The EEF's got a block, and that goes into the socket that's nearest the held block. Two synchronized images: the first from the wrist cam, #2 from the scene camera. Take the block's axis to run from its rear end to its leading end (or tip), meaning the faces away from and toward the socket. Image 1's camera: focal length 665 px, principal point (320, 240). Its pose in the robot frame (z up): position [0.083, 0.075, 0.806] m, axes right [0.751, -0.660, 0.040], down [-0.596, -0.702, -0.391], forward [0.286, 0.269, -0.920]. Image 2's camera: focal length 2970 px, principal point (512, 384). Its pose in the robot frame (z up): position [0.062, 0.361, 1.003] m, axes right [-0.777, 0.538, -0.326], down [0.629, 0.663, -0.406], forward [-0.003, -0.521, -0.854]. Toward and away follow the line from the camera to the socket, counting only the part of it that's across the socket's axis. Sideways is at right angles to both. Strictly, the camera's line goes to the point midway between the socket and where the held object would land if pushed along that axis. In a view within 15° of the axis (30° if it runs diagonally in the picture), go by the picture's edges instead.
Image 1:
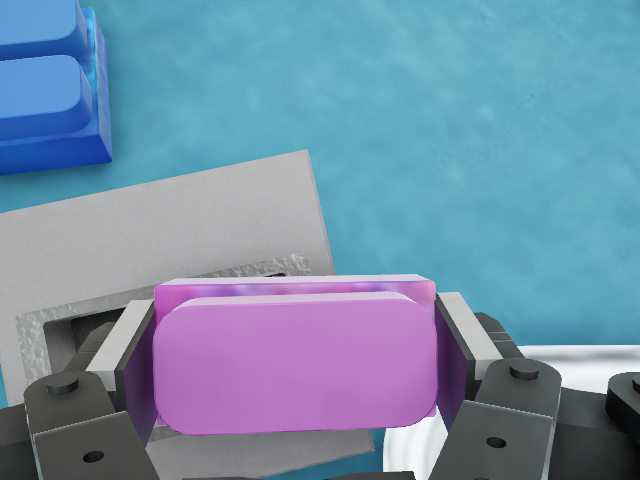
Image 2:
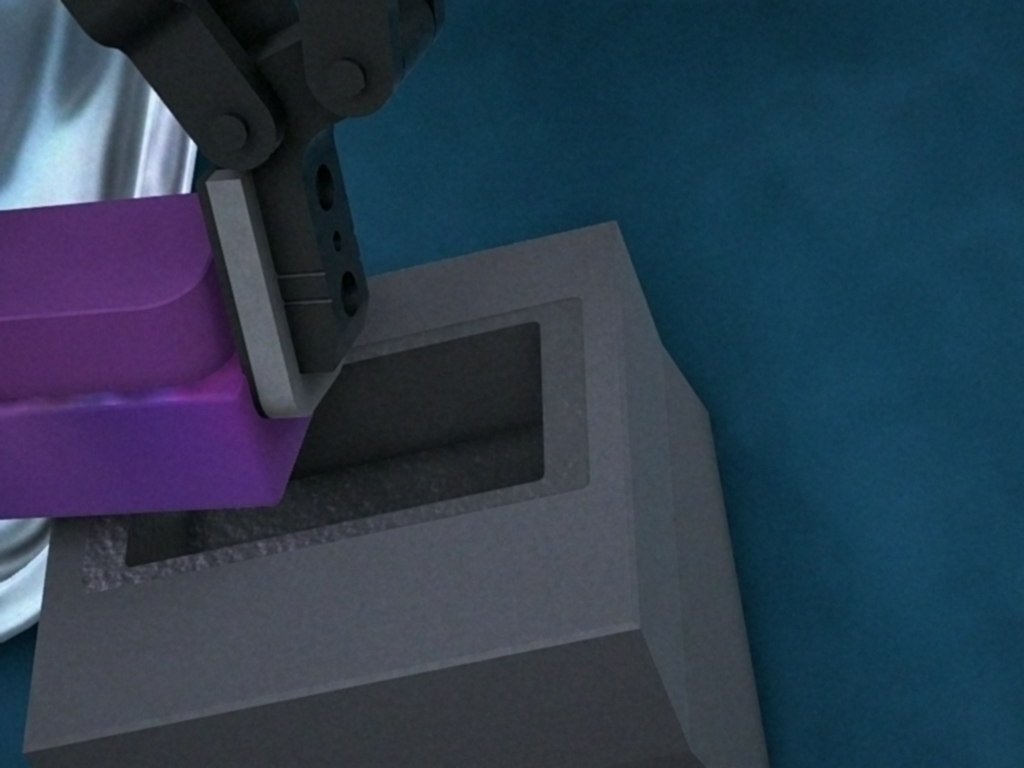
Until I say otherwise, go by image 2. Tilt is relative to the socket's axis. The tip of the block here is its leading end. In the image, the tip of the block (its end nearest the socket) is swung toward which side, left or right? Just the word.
left

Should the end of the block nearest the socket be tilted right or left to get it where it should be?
right

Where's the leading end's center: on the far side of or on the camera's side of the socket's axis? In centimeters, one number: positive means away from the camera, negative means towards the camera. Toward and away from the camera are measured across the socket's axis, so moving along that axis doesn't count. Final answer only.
1.34

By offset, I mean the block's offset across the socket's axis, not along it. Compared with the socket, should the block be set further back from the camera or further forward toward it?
Further forward

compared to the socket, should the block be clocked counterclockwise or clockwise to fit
counterclockwise

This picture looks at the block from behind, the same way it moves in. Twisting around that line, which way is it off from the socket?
Clockwise.

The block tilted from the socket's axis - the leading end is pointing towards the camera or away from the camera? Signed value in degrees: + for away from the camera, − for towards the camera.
-4

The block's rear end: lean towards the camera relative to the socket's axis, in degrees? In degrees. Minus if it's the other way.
-4
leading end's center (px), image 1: (297, 337)
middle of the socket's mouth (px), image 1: (177, 357)
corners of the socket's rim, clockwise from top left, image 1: (42, 322), (284, 269), (311, 391), (66, 448)
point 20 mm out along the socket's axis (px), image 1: (163, 365)
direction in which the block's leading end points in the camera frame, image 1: [-0.05, -0.02, 1.00]
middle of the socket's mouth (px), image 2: (334, 442)
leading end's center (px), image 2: (117, 446)
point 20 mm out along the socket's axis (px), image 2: (289, 350)
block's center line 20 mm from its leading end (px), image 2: (69, 345)
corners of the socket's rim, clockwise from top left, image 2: (140, 409), (540, 319), (544, 479), (124, 569)
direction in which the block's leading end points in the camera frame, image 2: [0.26, 0.74, 0.62]
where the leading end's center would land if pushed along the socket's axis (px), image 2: (136, 479)
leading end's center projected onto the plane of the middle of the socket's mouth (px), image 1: (297, 335)

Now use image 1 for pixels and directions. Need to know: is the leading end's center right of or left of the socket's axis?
right
